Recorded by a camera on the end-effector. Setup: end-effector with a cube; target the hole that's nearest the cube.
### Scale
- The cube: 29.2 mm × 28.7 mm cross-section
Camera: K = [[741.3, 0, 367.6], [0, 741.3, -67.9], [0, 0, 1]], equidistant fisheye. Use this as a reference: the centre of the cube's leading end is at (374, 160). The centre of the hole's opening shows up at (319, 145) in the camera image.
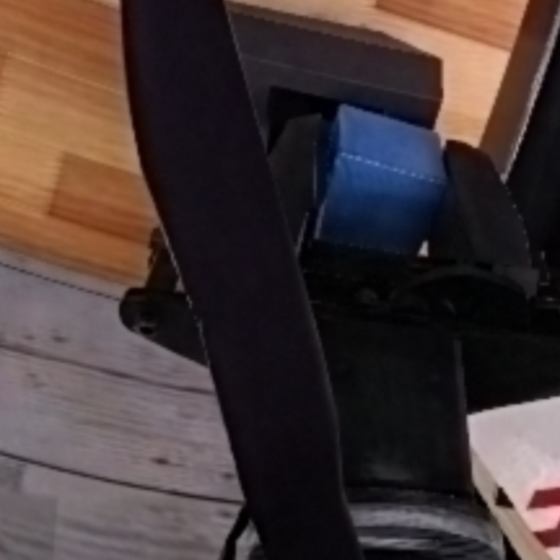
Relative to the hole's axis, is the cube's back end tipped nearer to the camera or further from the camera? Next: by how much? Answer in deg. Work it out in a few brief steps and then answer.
If it were straight, the cube would be seen about 36° from end-on
It's seen about 27° from end-on
Its back end leans 36 - 27 = 9° nearer to the camera, so its leading end points further from the camera
Final answer: 9° nearer

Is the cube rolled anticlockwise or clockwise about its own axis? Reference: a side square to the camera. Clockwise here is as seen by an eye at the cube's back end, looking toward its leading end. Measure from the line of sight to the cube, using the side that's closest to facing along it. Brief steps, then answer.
Across its leading end, its midline runs from (324, 145) to (422, 174)
Square to the camera, that would run from (322, 162) to (425, 158)
So it's rolled about 22° clockwise
Final answer: clockwise

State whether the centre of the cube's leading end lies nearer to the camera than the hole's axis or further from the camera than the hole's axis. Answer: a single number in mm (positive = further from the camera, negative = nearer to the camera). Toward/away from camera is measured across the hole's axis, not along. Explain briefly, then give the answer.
Leading end at (374, 160), hole at (319, 145)
Gap along the axis ≈ 10.3 mm
Pushed straight in, it lands at (376, 140)
Its miss has a component of 16.4 px nearer to the camera
Scale that way ≈ 2.76 px/mm
Offset = 16.4 / 2.76 = 5.9 mm
Final answer: -5.9

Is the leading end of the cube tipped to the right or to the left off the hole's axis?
left

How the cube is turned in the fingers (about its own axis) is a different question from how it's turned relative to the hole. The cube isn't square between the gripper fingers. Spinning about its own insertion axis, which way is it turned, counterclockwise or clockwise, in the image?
clockwise

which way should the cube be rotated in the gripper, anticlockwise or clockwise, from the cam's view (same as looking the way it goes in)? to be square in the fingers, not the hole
anticlockwise

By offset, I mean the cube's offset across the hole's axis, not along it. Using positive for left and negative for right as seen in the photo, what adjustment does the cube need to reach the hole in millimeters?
+16.4 mm

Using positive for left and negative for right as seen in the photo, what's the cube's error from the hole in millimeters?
-16.4 mm

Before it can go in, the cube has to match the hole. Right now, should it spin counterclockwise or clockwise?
counterclockwise

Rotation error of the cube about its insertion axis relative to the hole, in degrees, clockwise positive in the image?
+8

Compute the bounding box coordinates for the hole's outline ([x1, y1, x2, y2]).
[255, 84, 388, 201]

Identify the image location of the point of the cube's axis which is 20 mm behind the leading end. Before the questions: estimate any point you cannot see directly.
(375, 195)

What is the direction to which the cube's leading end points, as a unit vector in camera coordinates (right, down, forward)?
[-0.01, -0.16, 0.99]

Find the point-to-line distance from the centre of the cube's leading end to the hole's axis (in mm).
17.4
